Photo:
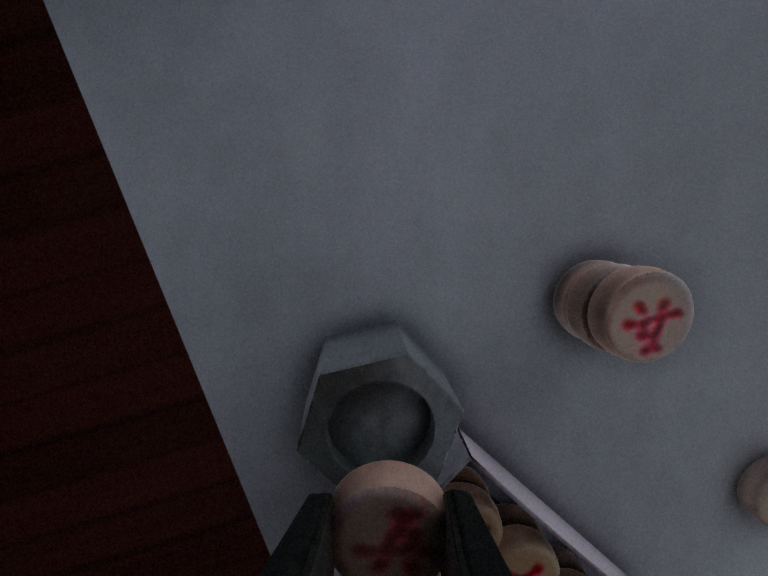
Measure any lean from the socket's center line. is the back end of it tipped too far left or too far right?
left

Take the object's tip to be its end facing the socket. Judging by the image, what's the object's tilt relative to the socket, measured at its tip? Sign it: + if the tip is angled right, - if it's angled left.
6°

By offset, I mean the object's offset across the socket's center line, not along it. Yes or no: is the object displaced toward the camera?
No
